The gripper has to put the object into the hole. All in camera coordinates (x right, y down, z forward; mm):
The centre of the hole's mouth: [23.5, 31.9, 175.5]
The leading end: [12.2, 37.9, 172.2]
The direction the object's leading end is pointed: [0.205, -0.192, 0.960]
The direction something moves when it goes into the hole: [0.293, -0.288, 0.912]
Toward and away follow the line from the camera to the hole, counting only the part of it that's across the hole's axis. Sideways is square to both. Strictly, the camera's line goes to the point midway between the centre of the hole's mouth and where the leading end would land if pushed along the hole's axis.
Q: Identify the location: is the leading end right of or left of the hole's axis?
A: left
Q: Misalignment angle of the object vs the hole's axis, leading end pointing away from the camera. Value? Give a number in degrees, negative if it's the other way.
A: 7
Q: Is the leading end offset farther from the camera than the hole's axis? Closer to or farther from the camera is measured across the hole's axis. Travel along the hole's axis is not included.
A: yes
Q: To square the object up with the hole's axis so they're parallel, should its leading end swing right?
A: yes
